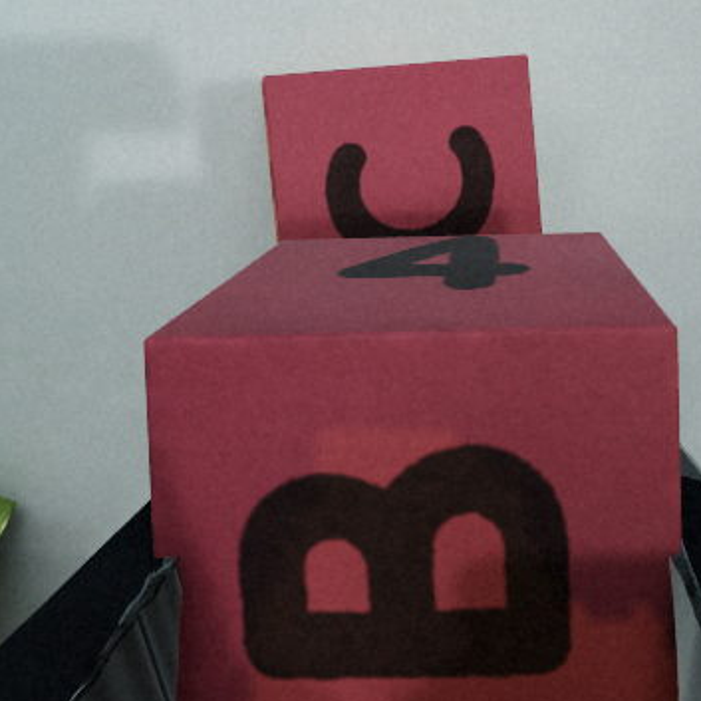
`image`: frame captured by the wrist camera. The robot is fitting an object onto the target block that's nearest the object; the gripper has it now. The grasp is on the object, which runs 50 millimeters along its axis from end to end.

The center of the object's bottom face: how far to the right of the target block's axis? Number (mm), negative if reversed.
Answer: 0.7
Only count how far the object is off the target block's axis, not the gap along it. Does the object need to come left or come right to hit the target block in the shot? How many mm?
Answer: Left, 0.7 mm
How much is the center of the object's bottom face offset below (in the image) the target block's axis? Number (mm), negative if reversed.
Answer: 27.5
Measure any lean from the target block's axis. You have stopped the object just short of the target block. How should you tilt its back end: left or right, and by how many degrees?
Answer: Right, 15°
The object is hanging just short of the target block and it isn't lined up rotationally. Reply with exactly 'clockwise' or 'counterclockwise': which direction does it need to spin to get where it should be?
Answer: counterclockwise
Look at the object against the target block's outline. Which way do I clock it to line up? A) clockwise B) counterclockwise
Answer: B
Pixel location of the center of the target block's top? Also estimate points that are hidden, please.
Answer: x=412, y=198
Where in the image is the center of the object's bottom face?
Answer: x=445, y=393
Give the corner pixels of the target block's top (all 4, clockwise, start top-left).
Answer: x=260, y=74, x=529, y=52, x=550, y=309, x=289, y=352
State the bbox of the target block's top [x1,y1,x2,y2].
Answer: [260, 52, 550, 352]
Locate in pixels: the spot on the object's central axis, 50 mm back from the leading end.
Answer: x=417, y=592
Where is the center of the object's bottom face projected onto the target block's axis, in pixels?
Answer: x=441, y=219
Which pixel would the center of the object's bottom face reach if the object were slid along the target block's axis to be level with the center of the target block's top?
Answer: x=416, y=343
